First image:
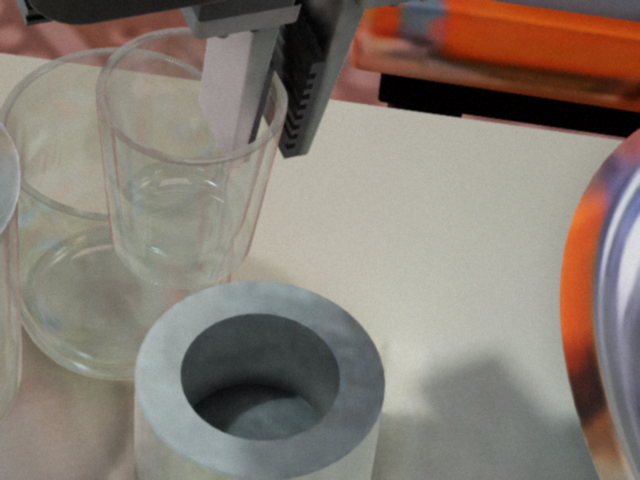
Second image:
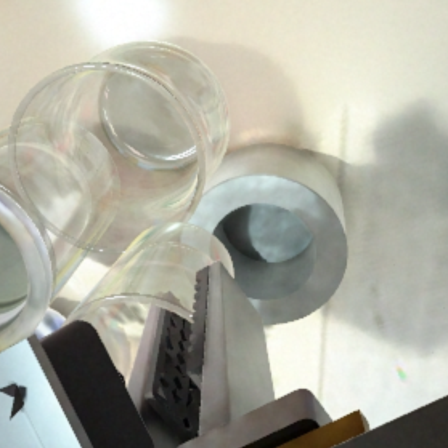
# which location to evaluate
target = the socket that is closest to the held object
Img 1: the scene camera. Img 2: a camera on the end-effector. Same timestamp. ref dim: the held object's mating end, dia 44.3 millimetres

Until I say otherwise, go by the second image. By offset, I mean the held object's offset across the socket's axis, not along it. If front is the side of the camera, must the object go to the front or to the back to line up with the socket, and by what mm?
To the back, 5.1 mm.

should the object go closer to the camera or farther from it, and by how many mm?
farther from the camera, 5.1 mm

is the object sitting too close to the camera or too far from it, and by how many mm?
too close to the camera, 5.1 mm

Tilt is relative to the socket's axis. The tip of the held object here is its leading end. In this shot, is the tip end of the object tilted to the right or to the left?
It's tilted to the left.

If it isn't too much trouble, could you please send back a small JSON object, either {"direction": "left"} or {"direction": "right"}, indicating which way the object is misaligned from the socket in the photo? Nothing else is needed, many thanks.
{"direction": "left"}

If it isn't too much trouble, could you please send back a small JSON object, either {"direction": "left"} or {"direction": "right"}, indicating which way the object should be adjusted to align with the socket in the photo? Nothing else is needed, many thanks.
{"direction": "right"}
